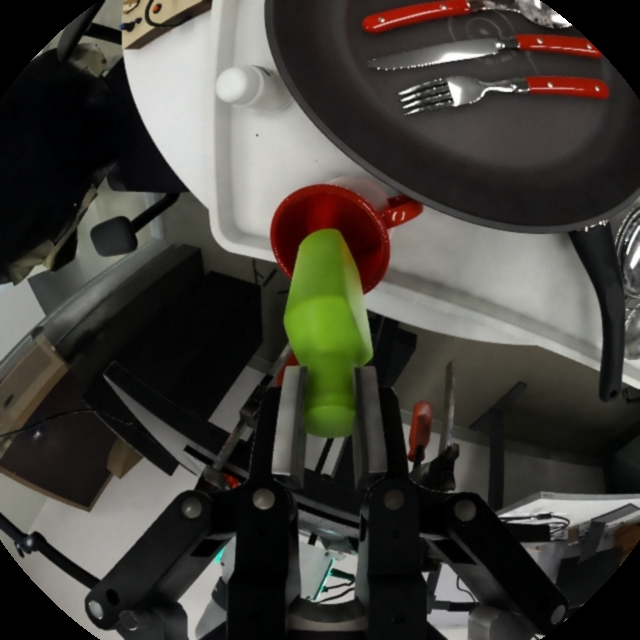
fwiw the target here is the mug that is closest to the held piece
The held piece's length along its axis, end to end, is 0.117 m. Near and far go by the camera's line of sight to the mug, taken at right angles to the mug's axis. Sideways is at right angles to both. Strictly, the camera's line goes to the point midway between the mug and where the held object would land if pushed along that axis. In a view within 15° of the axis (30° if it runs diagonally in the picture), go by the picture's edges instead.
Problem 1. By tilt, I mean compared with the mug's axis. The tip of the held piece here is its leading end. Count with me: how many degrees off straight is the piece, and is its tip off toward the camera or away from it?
12 degrees, away from the camera.
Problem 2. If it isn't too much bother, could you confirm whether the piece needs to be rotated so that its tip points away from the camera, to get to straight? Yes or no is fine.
No
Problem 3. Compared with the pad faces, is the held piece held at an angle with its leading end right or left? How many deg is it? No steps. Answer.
0°
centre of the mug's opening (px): (325, 248)
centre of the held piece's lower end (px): (330, 259)
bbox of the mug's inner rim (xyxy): [274, 192, 382, 296]
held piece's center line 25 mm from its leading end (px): (330, 278)
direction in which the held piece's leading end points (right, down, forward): [0.03, -0.62, 0.78]
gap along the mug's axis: 14.9 mm
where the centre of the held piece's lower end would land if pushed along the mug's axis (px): (336, 250)
